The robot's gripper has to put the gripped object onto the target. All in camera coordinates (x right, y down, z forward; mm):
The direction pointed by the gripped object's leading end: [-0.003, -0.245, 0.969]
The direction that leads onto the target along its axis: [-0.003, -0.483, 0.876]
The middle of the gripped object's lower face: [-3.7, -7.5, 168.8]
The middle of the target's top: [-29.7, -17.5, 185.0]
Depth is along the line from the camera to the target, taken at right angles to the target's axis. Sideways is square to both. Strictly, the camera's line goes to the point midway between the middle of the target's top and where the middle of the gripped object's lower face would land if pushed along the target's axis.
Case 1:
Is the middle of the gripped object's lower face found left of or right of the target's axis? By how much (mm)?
right, 25.6 mm
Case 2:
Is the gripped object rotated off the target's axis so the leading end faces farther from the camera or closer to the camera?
farther
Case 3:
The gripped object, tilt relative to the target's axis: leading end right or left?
right
